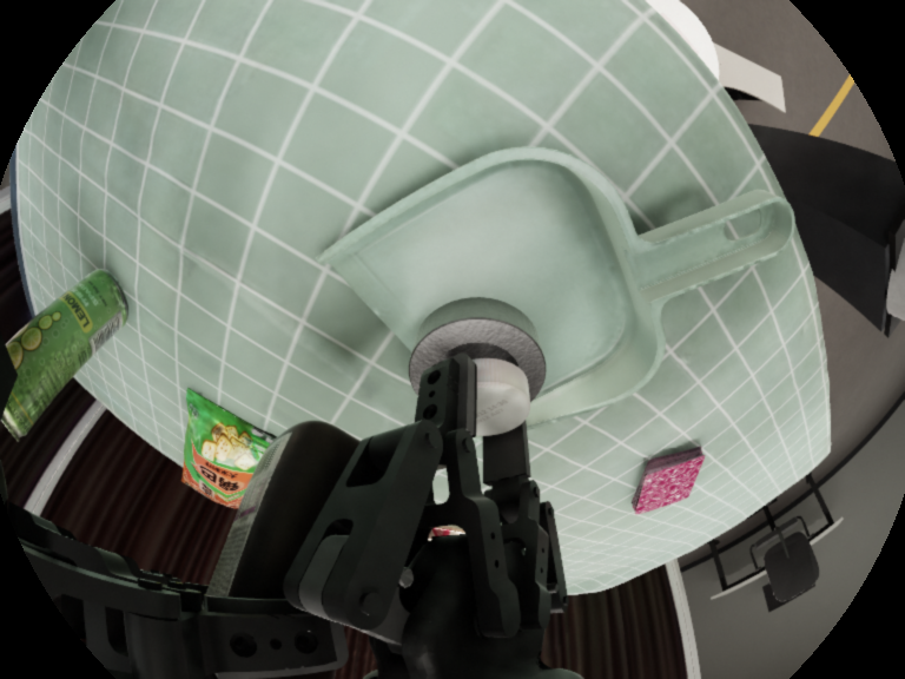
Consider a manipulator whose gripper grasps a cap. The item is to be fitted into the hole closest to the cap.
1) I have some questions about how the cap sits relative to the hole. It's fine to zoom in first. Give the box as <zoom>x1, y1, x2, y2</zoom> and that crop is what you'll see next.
<zoom>400, 280, 600, 480</zoom>
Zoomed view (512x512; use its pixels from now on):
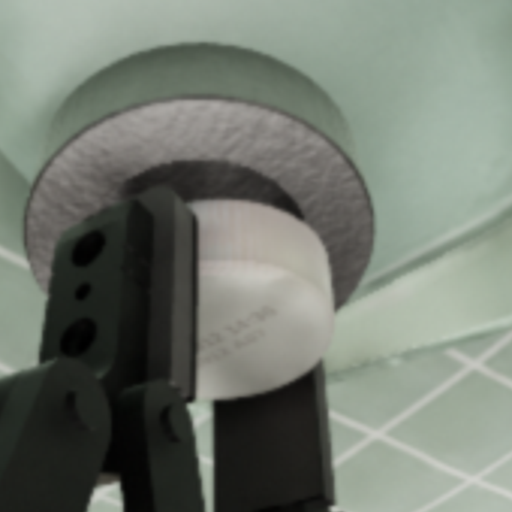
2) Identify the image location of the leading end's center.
(217, 273)
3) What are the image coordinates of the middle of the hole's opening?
(199, 249)
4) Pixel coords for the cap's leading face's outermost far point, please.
(217, 336)
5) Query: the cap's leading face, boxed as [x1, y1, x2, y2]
[107, 197, 327, 336]
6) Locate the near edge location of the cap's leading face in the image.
(217, 197)
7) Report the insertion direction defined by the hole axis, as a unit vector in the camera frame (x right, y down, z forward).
[0.05, -0.57, 0.82]
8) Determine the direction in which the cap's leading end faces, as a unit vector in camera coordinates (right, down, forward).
[0.04, -0.69, 0.72]
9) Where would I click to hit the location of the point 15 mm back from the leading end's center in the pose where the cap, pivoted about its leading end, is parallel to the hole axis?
(219, 332)
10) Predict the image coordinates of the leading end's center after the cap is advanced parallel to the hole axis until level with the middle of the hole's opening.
(217, 248)
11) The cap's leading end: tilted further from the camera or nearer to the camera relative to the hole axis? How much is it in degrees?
Nearer, 8°
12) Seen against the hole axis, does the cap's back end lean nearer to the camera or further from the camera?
Further
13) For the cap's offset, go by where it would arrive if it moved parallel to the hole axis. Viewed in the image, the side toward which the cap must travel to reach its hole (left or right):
Left
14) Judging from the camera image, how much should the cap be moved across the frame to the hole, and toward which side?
4 mm toward the left
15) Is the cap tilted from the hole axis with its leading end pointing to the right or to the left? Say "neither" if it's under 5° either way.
neither
